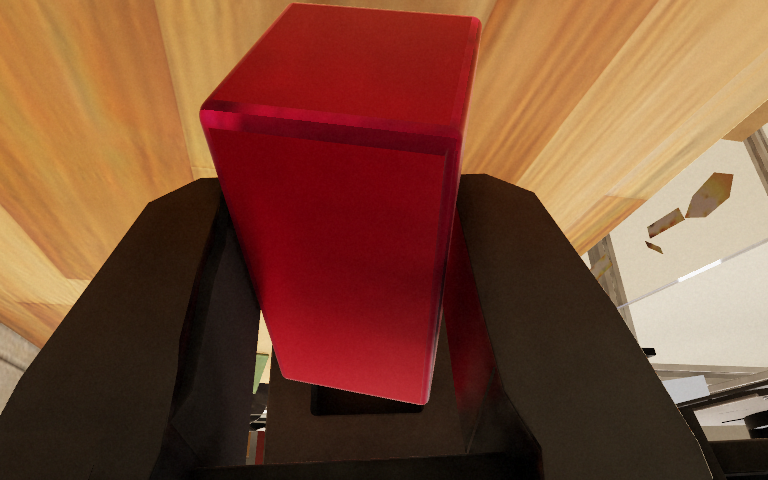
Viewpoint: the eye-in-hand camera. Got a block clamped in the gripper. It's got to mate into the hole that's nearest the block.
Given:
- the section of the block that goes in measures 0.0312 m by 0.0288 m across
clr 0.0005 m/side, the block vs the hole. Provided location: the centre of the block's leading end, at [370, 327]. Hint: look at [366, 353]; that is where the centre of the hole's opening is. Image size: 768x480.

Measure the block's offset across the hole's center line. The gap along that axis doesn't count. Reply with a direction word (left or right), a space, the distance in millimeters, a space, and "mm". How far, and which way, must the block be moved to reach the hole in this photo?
left 2.6 mm
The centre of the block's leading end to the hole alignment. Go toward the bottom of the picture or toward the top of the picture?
up
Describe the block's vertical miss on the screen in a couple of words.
Too far down
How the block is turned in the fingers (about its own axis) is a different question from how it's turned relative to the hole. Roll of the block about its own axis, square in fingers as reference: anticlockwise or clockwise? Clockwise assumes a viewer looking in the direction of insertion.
clockwise
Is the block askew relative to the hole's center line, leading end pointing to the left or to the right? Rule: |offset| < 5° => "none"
none
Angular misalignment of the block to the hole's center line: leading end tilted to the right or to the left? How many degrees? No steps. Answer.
0°
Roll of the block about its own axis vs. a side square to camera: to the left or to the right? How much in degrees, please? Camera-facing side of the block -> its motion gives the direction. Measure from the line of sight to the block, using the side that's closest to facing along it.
left, 15°
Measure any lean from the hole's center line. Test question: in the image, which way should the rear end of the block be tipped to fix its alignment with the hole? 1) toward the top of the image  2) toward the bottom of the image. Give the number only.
2
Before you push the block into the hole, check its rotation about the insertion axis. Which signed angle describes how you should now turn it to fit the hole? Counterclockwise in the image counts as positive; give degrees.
+13°
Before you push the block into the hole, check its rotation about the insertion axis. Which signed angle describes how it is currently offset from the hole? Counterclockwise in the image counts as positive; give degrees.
-13°
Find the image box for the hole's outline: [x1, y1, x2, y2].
[310, 296, 424, 415]
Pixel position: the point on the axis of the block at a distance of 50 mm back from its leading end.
[360, 126]
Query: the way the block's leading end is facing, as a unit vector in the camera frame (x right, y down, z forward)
[0.01, 0.68, 0.73]
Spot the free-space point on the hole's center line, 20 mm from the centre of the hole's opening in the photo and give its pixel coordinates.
[362, 331]
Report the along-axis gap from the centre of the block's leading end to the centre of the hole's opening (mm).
34.1 mm
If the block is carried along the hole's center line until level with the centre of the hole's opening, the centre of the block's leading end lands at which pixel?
[375, 366]
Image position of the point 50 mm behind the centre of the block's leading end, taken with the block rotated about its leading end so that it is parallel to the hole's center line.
[354, 201]
